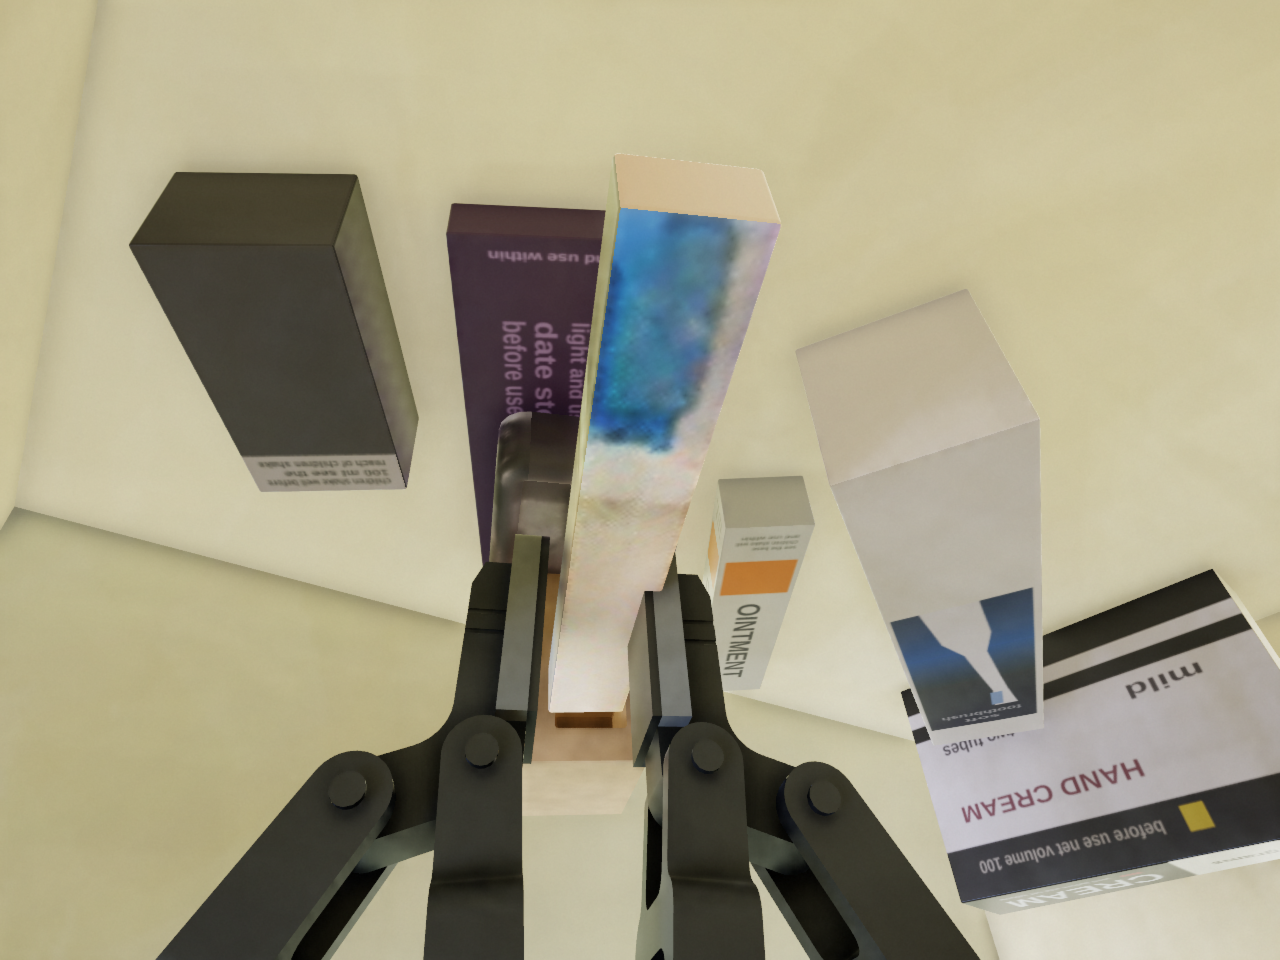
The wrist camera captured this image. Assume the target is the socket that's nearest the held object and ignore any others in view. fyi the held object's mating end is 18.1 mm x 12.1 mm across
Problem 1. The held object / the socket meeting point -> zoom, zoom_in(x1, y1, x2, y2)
zoom_in(410, 530, 670, 790)
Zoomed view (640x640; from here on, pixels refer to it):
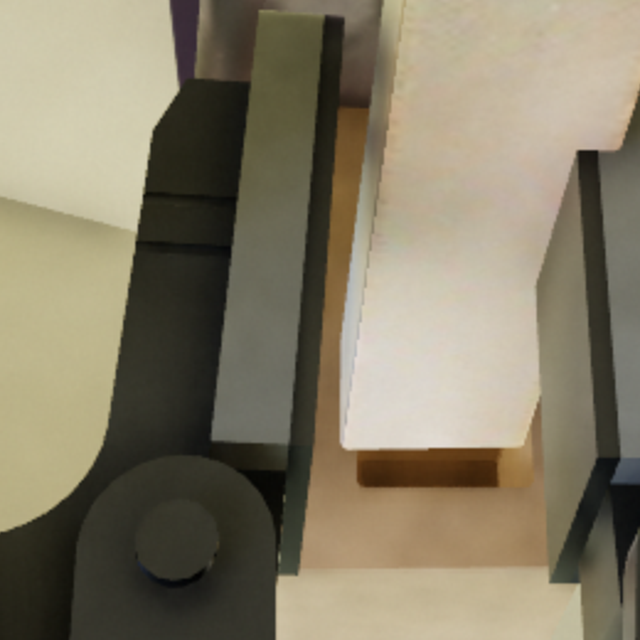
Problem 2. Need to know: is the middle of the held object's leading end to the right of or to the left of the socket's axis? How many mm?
Left, 2.4 mm
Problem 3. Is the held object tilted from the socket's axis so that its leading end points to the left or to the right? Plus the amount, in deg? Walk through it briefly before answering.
Leading end at (431, 392)
50 mm back along its center line: (492, 124)
If it were straight, that would be at (500, 129)
The difference has a component of 9.0 px to the left
At about 12.64 px/mm, that's 9.0 / 12.64 = 0.7 mm
Its rear end leans asin(0.7 / 50) = 1° that way, so its leading end points to the right
Final answer: Right, 1 degree
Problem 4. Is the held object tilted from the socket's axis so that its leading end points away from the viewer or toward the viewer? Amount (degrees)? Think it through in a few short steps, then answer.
Leading end at (431, 392)
50 mm back along its center line: (492, 124)
If it were straight, that would be at (500, 129)
The difference has a component of 2.8 px away from the viewer
At about 10.76 px/mm, that's 2.8 / 10.76 = 0.3 mm
Its rear end leans asin(0.3 / 50) = 0° that way
Final answer: 0 degrees
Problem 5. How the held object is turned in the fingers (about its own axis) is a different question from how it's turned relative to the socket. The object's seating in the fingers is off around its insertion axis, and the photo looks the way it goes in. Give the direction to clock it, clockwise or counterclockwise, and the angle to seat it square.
clockwise, 3°
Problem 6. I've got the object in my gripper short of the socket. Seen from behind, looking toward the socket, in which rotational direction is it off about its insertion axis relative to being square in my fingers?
Counter-clockwise
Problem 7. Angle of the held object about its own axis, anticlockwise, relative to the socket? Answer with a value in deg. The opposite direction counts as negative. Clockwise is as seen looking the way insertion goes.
1
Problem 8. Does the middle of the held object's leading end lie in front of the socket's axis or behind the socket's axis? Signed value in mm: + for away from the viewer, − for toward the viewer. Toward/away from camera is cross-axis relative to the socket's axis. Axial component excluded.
-4.0
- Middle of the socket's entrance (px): (444, 428)
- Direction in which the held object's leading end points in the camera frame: [-0.15, 0.64, 0.76]
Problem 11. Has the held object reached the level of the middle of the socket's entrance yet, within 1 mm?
No
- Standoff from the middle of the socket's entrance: 16.5 mm
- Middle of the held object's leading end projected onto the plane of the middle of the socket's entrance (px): (414, 457)
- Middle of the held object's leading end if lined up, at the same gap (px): (463, 363)
